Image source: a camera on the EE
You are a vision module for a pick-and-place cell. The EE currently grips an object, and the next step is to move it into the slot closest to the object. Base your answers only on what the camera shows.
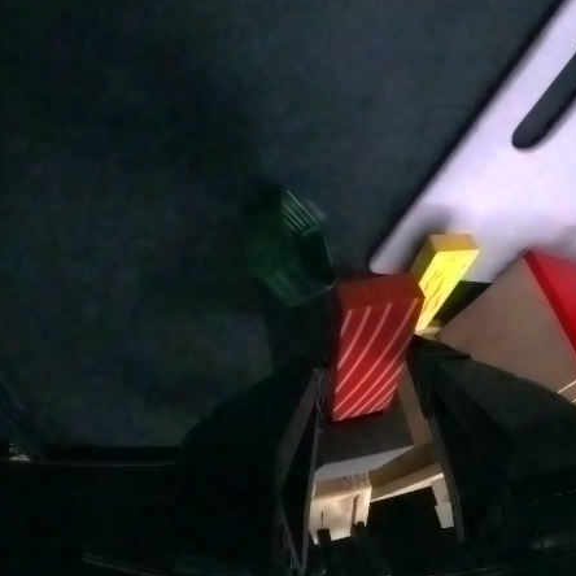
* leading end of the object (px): (357, 404)
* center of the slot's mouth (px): (353, 407)
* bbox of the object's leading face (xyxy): [325, 387, 388, 422]
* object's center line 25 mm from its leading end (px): (363, 376)
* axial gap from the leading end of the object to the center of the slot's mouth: 4 mm
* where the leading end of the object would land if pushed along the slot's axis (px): (354, 407)

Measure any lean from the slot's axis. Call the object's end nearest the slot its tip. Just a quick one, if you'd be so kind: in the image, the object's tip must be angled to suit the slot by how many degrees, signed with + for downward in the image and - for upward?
-3.0°

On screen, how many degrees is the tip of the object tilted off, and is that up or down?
3.0°, down

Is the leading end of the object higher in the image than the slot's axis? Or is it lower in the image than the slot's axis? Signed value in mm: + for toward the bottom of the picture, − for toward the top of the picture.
0

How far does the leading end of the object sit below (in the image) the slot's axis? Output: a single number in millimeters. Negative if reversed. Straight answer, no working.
0

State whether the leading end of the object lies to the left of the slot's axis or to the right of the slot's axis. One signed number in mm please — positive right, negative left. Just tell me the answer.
0

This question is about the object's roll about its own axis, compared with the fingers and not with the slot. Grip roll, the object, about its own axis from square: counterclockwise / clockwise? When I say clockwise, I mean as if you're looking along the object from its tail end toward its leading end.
counterclockwise

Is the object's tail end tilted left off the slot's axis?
yes
